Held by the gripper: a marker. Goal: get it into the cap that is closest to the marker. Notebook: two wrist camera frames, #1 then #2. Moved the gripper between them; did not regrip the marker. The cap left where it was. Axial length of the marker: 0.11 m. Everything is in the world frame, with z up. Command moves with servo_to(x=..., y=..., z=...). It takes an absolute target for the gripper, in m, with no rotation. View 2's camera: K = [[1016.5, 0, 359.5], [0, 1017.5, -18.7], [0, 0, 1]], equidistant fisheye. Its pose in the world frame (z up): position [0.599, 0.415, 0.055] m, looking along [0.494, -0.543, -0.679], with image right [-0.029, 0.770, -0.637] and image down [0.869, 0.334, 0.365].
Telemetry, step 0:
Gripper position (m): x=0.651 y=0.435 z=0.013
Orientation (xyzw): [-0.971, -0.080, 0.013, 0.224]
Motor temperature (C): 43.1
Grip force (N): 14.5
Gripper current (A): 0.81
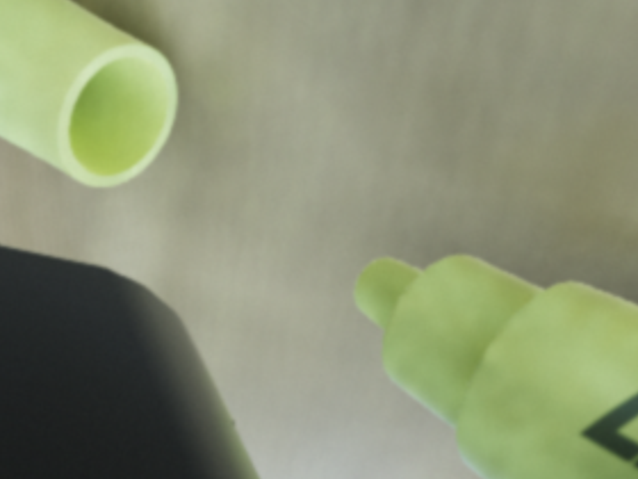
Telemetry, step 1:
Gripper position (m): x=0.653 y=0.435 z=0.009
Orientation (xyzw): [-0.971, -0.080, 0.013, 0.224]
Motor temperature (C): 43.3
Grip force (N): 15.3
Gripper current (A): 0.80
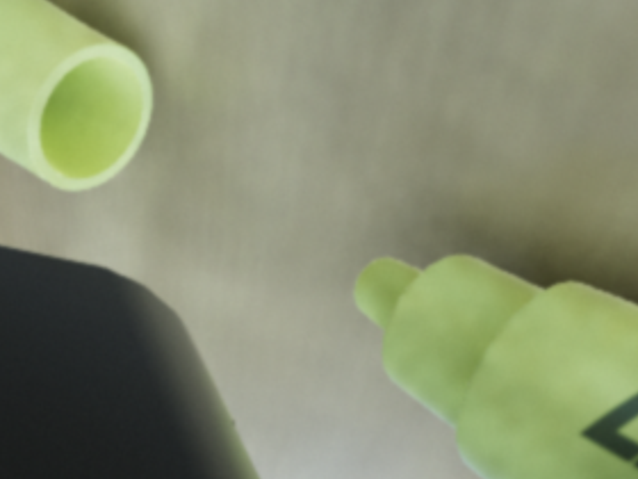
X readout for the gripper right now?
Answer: 0.653 m
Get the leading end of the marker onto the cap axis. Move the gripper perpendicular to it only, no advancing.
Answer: servo_to(x=0.649, y=0.435, z=0.012)
